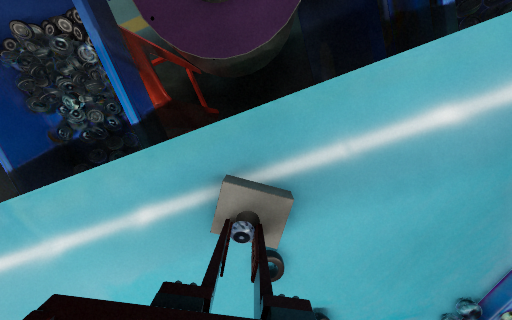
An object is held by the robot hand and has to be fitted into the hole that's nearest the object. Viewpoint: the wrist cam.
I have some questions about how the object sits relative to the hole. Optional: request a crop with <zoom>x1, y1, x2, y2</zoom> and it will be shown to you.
<zoom>190, 160, 290, 260</zoom>
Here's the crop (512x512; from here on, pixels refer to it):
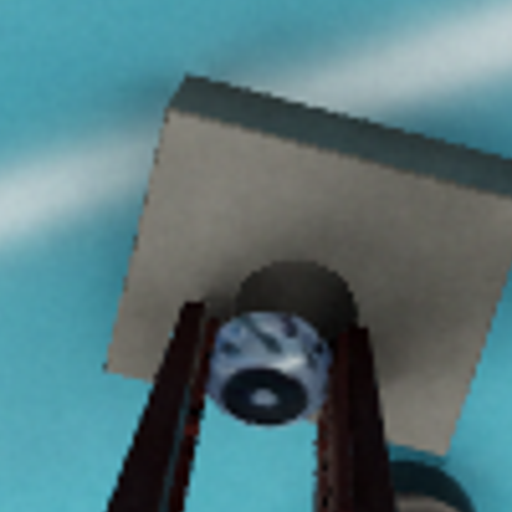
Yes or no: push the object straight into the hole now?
No. Swing the object's tail end 16.1° to the near side, pivoting on its leading end. Shift the object 3.8 mm right and 3.8 mm to the near side. Then guide it straight in.
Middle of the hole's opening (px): (295, 315)
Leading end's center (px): (271, 343)
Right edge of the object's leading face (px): (323, 349)
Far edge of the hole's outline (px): (288, 369)
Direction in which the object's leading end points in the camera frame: [0.04, -0.48, 0.87]
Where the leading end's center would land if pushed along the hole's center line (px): (273, 330)
